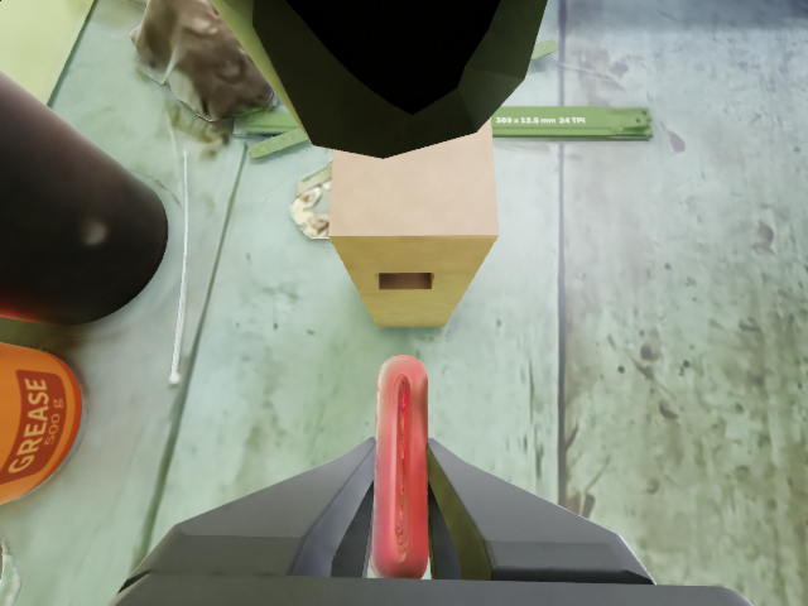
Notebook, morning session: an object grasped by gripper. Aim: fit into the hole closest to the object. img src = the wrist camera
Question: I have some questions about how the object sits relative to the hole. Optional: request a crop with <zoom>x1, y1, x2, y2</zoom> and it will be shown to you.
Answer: <zoom>130, 150, 560, 580</zoom>
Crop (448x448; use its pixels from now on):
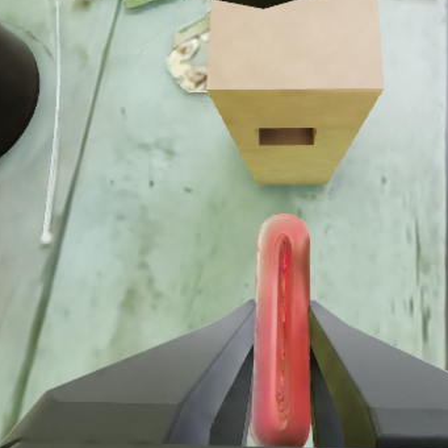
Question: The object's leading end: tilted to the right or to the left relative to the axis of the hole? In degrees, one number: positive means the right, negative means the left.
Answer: 1
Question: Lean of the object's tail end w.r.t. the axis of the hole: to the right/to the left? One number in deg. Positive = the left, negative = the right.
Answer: 1
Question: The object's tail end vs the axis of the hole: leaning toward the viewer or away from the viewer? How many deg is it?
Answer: Toward, 6°
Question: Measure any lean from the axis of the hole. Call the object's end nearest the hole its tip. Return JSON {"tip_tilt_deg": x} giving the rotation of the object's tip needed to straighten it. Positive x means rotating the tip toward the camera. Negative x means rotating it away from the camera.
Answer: {"tip_tilt_deg": 6}
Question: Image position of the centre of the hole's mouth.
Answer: [285, 137]
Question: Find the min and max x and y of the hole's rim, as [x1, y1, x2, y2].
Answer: [253, 127, 317, 145]
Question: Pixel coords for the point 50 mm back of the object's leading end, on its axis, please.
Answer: [282, 384]
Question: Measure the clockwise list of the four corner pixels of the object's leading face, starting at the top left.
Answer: [268, 212], [298, 212], [300, 222], [273, 222]
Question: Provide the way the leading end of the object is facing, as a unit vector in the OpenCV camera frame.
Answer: [0.02, -0.94, 0.35]
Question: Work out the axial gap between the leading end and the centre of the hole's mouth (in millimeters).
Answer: 29.7 mm
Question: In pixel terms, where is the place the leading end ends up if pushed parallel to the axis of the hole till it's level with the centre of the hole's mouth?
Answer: [285, 136]
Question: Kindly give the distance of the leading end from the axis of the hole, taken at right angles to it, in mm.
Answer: 1.6 mm
